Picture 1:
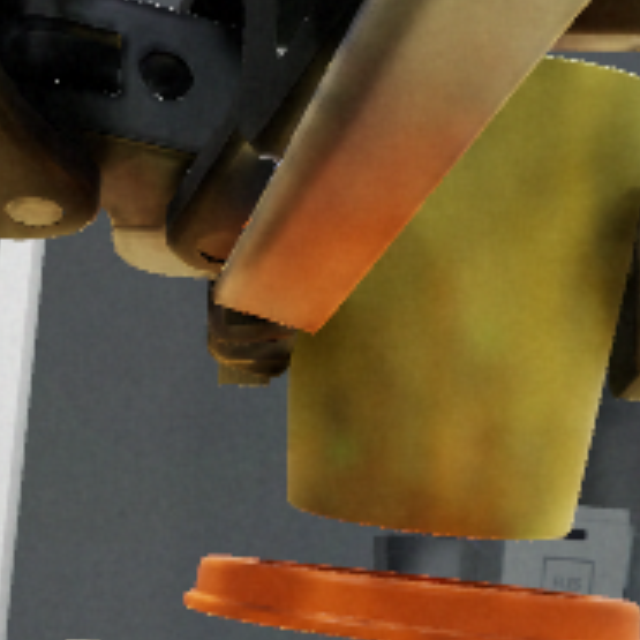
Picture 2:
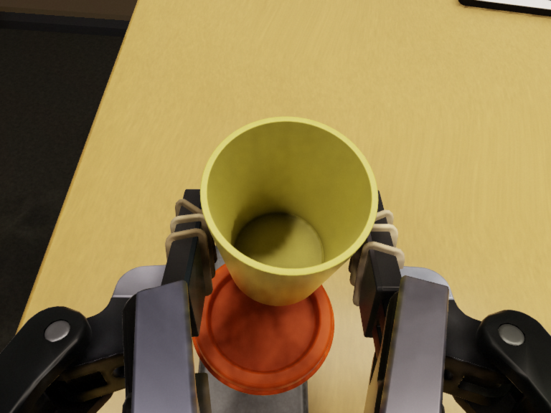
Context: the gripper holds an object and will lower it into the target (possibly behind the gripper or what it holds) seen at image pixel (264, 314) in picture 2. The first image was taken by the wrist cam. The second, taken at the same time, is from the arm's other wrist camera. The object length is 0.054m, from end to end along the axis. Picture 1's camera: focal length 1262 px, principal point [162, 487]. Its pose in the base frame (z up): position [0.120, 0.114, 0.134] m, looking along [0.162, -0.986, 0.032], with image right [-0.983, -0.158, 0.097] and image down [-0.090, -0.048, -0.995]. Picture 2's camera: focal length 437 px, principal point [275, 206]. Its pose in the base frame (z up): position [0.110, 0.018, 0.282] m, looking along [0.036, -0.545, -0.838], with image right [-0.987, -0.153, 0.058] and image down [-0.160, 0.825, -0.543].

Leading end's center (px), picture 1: [425, 518]
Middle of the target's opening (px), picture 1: [414, 579]
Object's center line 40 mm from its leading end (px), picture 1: [460, 206]
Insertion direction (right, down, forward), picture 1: [-0.10, 0.99, -0.03]
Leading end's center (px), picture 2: [277, 256]
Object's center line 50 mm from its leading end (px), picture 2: [288, 195]
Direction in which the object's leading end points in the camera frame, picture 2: [-0.05, 0.42, 0.90]
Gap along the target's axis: 0.0077 m
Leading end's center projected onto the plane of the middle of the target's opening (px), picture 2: [276, 265]
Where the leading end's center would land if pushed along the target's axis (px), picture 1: [419, 576]
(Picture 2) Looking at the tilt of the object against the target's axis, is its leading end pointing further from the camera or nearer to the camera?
Further
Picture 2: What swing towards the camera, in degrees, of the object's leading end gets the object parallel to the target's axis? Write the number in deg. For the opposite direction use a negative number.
+8
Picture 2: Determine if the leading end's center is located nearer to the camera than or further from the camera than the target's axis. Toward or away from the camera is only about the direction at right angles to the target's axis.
Further
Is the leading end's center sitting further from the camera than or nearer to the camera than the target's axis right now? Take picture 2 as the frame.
Further
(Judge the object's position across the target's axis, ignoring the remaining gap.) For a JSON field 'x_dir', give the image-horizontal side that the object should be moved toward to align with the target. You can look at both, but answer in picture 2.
left
